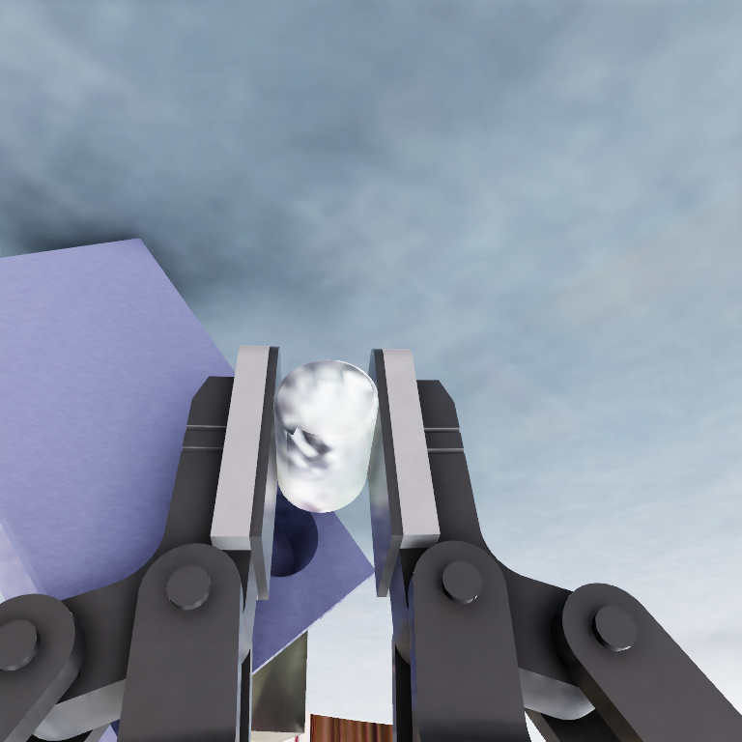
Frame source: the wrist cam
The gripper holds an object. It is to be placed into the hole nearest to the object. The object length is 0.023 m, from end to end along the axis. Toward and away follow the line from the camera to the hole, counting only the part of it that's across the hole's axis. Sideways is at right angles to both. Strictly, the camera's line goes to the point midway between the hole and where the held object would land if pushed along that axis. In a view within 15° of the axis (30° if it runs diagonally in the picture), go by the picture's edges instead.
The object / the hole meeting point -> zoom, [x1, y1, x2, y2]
[220, 370, 480, 630]
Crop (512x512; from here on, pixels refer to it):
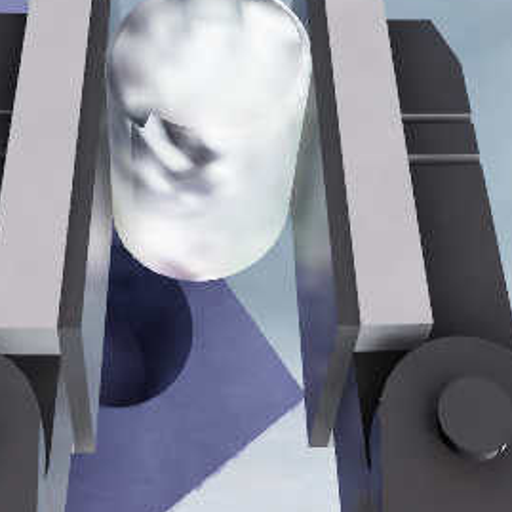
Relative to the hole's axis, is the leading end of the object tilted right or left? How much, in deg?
Right, 19 degrees
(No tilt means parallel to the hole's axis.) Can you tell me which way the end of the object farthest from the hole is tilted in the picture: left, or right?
Left
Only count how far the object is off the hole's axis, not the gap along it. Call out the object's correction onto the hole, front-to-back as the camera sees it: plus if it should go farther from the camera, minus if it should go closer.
-2 mm
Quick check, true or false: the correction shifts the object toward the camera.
True
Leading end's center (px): [201, 202]
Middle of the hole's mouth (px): [114, 322]
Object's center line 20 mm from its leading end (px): [210, 75]
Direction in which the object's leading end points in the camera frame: [-0.10, 0.65, 0.75]
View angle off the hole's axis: 31 degrees
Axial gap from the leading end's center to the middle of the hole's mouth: 0.022 m
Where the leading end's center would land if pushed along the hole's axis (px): [115, 296]
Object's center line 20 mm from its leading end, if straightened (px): [301, 92]
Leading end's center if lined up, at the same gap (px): [201, 229]
